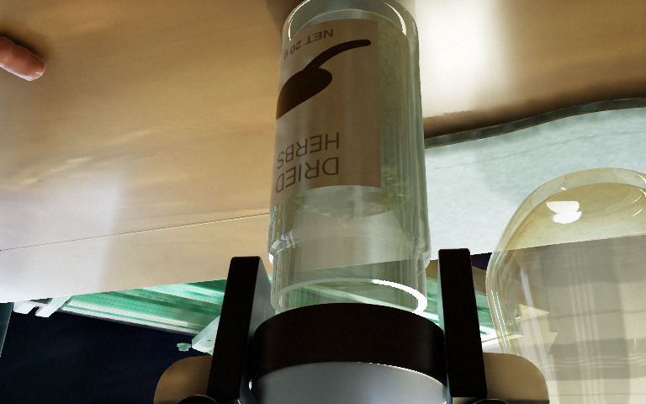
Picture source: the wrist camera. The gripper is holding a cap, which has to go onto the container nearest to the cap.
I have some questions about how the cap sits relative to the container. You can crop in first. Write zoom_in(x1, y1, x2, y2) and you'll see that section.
zoom_in(190, 94, 500, 404)
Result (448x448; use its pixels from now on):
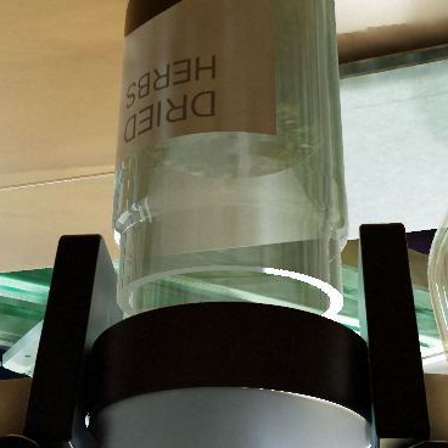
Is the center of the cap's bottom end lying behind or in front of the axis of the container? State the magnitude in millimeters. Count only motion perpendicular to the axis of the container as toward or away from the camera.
in front, 7.2 mm
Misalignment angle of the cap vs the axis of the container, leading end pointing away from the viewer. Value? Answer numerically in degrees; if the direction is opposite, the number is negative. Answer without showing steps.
8
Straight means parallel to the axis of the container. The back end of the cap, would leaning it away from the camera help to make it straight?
Yes
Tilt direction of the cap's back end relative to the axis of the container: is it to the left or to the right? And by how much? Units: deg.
0 degrees
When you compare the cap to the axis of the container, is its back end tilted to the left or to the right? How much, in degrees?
0 degrees
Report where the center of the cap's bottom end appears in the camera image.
x=231, y=361
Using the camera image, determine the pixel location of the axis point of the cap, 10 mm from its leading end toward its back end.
x=230, y=423
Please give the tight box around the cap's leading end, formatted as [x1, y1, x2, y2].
[92, 300, 372, 408]
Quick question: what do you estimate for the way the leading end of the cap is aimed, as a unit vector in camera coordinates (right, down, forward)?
[0.03, -0.82, 0.57]
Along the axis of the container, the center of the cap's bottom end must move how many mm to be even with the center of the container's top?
11.6 mm
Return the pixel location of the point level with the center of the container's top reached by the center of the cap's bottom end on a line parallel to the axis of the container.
x=231, y=290
